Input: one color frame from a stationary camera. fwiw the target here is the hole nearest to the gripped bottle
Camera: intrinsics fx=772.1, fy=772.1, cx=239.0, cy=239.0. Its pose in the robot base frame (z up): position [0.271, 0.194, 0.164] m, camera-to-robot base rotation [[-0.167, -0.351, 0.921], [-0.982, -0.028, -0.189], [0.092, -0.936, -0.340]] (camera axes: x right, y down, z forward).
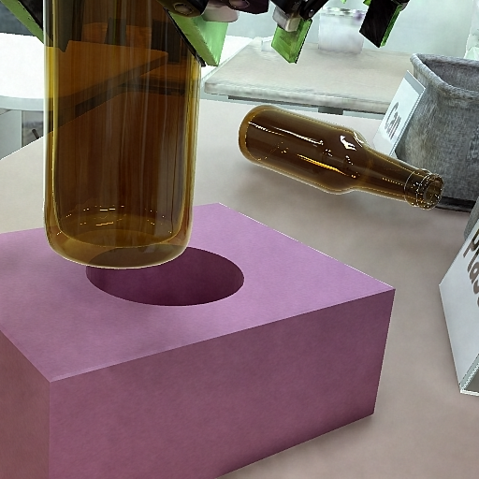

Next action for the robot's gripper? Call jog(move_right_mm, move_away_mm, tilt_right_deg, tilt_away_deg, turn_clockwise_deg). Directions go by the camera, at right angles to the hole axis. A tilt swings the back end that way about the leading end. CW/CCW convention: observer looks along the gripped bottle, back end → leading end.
jog(17.9, -1.9, 1, -1, 0)
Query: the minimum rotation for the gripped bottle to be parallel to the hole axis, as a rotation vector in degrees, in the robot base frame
[1, -1, 0]
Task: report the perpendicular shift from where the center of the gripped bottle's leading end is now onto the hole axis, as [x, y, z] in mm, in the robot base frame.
[-3.2, -17.7, 0.0]
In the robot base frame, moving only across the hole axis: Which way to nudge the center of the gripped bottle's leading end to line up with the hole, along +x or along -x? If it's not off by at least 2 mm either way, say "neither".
-x
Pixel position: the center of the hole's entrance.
(165, 272)
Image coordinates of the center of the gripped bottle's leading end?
(118, 247)
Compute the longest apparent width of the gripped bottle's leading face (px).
134
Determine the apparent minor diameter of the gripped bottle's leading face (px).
46
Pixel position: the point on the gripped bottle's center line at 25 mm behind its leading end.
(120, 181)
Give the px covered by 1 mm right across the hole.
2.7
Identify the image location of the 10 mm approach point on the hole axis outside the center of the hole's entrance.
(167, 246)
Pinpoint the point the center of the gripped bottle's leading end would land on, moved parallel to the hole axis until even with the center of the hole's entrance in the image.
(117, 267)
